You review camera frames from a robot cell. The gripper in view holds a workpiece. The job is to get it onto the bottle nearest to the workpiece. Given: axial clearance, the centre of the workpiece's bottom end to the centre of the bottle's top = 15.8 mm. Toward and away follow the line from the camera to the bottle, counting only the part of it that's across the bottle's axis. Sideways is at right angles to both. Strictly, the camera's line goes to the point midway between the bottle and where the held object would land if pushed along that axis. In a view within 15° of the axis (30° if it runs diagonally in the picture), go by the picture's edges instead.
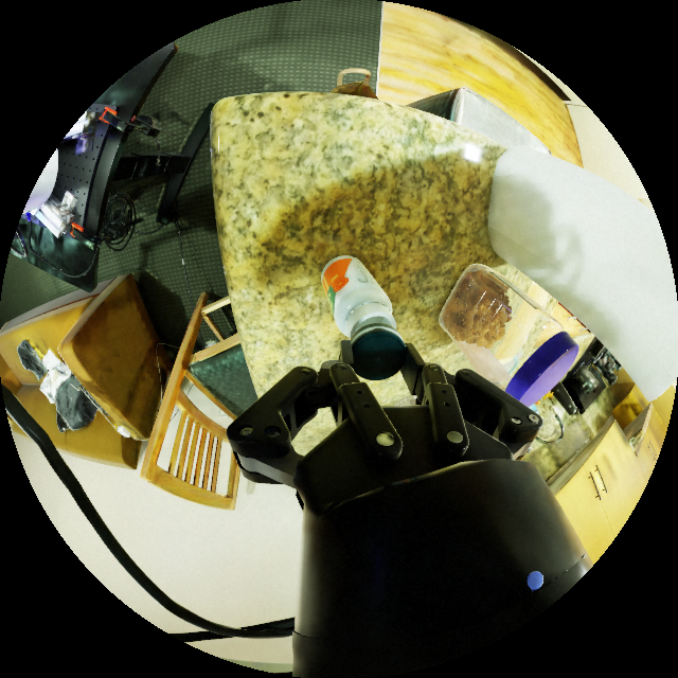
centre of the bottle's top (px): x=373, y=332
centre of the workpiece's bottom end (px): x=375, y=347
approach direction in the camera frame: [-0.21, -0.64, 0.74]
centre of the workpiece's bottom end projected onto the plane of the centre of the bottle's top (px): x=369, y=334
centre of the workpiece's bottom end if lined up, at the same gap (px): x=380, y=346

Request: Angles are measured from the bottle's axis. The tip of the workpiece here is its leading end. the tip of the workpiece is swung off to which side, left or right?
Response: right

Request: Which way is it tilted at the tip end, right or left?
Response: right

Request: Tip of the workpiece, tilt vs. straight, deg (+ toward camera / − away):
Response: -15°

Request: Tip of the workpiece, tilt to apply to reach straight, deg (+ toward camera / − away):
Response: 15°

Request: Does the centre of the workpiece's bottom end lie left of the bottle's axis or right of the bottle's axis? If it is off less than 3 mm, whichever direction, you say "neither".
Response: left

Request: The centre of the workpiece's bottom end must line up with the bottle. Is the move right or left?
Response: right
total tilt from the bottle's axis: 17 degrees
